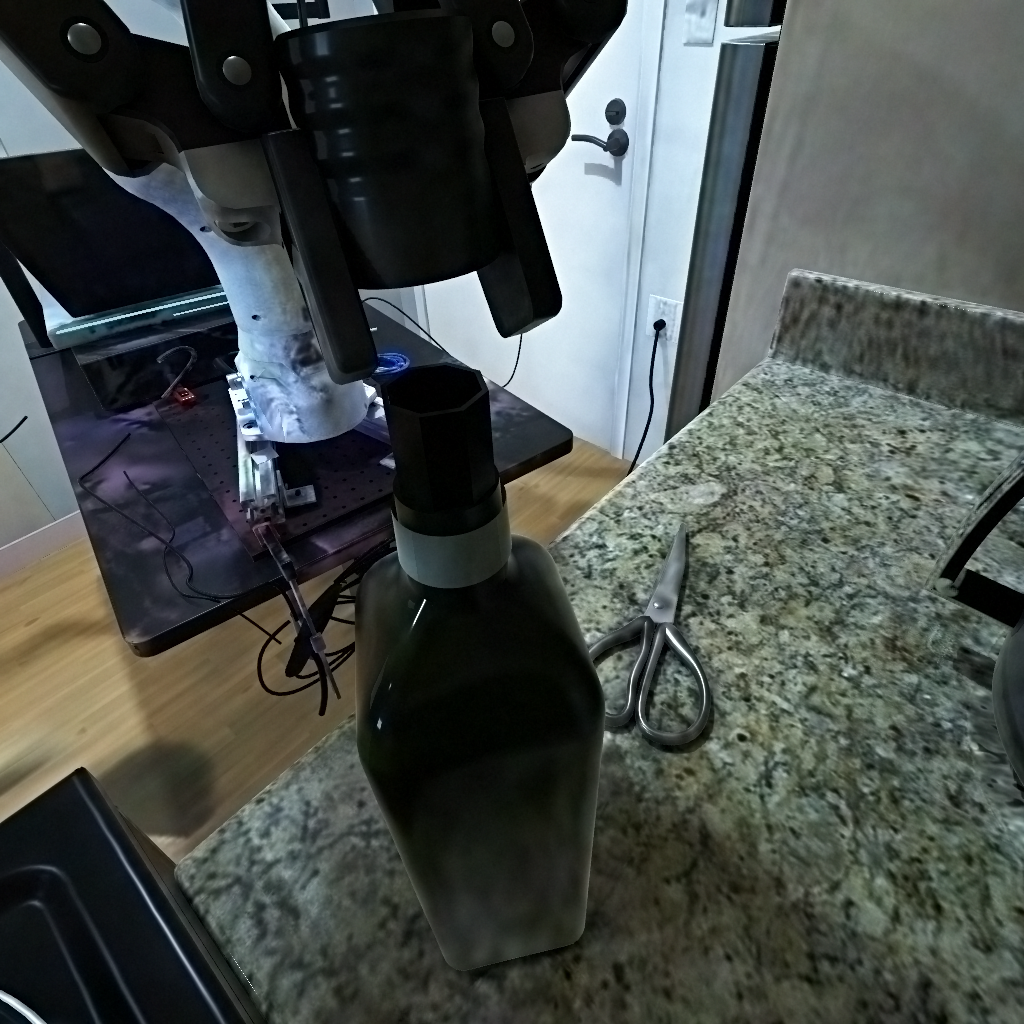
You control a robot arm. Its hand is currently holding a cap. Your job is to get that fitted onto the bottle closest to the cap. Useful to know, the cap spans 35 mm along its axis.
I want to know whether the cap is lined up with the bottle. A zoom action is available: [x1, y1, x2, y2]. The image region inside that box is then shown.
[250, 0, 860, 610]
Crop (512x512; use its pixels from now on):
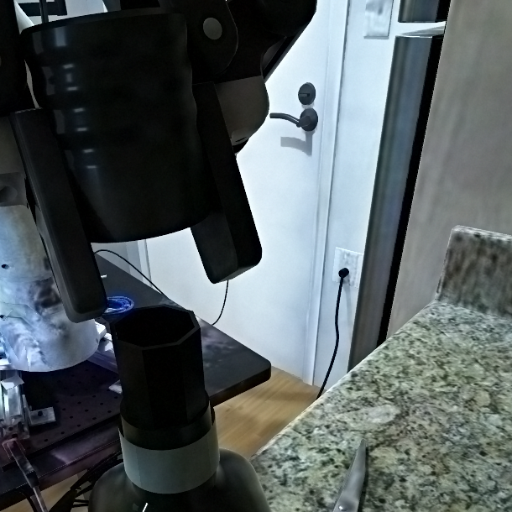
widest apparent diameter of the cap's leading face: 139 px
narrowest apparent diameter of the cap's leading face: 32 px
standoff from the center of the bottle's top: 30.2 mm

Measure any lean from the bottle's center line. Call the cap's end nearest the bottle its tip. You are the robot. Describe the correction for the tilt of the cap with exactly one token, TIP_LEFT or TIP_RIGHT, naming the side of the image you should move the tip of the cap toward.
TIP_LEFT

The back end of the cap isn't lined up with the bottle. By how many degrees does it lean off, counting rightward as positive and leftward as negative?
-3.7°
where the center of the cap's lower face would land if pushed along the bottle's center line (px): (157, 340)
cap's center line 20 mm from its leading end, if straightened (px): (127, 118)
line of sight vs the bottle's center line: 61.7°
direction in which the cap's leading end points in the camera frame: [0.12, 0.81, 0.58]
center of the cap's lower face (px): (141, 221)

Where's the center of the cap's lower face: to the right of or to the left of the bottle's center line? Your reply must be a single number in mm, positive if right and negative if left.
+0.4

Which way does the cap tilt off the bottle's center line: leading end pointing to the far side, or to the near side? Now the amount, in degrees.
5.4° to the near side

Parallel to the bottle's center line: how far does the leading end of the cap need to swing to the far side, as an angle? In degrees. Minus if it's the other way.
+5.4
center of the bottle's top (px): (153, 325)
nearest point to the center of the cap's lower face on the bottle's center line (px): (138, 210)

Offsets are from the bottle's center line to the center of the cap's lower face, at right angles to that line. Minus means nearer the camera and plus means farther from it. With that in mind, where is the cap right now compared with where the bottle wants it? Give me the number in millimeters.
-7.9 mm

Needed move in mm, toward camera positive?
-7.9 mm
